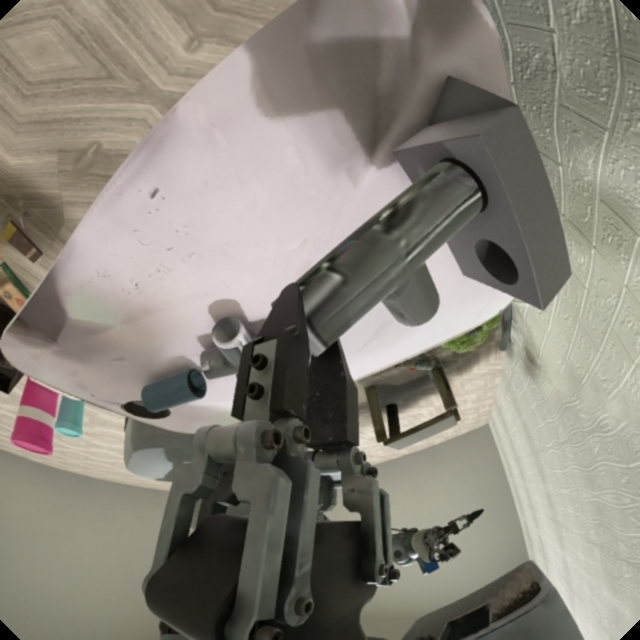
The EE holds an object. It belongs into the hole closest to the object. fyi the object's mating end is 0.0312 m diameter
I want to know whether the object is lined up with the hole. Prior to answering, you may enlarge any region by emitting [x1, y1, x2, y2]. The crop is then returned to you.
[260, 90, 530, 360]
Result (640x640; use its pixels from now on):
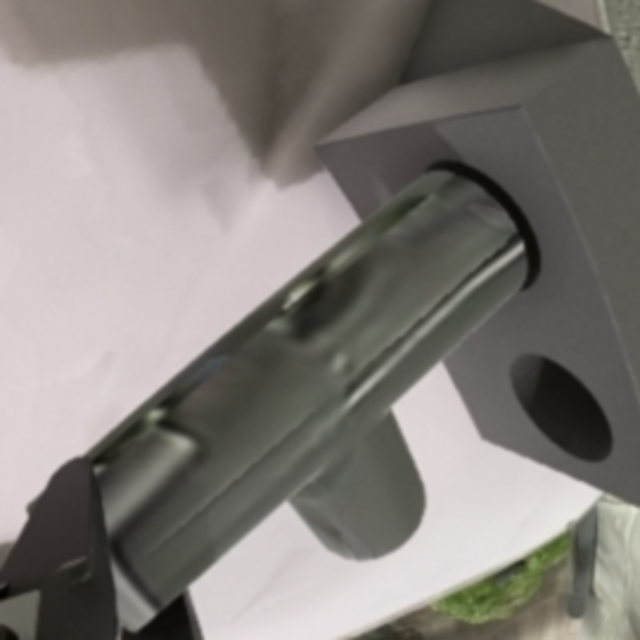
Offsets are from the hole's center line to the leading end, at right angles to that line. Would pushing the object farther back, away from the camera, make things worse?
Yes
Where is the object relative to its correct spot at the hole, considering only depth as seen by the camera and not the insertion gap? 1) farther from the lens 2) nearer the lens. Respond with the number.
1
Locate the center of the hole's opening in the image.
[478, 227]
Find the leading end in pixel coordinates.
[469, 232]
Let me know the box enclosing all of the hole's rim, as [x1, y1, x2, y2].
[419, 159, 541, 291]
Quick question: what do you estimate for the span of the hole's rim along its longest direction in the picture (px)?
159
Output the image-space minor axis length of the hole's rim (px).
82
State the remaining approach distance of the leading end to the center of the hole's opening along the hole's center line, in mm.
0 mm
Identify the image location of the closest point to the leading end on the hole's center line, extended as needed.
[476, 228]
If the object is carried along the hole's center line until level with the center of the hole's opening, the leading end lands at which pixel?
[471, 231]
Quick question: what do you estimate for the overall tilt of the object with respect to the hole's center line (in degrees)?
1.3
